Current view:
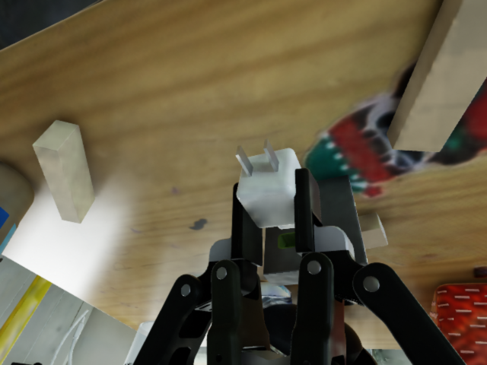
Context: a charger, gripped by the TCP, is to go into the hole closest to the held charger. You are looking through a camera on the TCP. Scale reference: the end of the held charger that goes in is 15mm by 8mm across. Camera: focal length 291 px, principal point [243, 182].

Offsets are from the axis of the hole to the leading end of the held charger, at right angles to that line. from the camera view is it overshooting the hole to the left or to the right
to the right
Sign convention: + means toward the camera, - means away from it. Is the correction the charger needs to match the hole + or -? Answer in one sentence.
The correction is -.
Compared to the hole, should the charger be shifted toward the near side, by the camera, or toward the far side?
Toward the far side, 2.8 mm.
